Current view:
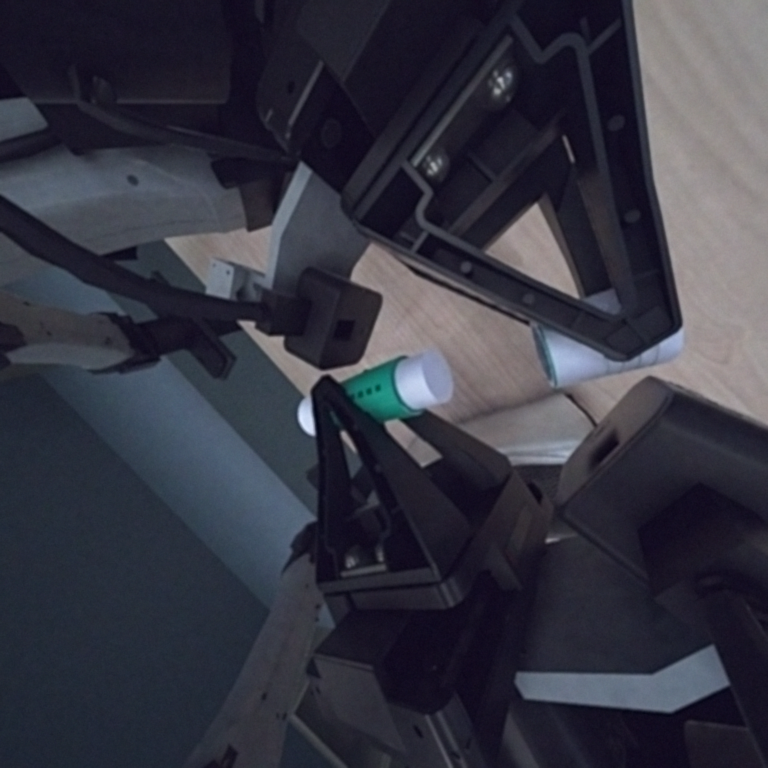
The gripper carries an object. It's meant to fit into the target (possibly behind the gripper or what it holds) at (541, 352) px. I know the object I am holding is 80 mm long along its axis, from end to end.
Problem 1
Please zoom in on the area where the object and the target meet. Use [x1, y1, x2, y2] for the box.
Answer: [230, 180, 580, 530]
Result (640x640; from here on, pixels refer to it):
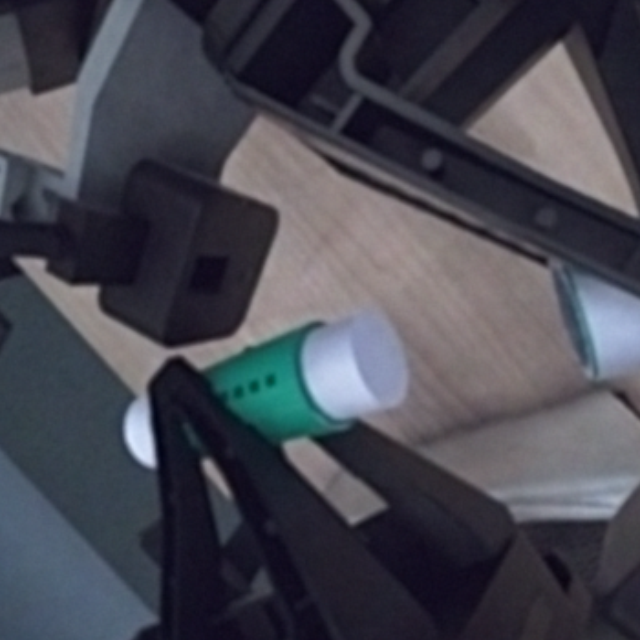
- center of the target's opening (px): (569, 316)
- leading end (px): (381, 357)
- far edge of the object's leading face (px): (403, 350)
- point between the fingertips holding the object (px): (207, 367)
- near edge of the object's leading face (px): (355, 364)
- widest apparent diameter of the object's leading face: 102 px
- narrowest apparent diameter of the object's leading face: 49 px
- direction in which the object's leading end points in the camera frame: [0.72, -0.26, -0.65]
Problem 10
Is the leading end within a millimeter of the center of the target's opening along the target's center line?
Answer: no
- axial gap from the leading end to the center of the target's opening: 33.2 mm
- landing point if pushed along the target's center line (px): (572, 299)
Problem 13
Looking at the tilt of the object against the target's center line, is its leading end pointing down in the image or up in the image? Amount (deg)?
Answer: up, 1°
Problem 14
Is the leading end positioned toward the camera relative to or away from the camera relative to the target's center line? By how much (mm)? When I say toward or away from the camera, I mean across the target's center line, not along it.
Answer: Hard to tell from this view: probably between 14.0 mm toward and 2.0 mm toward. A closer look or another angle would help.
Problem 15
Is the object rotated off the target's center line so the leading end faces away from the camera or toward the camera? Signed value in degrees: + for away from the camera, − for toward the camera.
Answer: -15
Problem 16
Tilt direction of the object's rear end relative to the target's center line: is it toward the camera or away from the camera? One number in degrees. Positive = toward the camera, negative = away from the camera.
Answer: -15
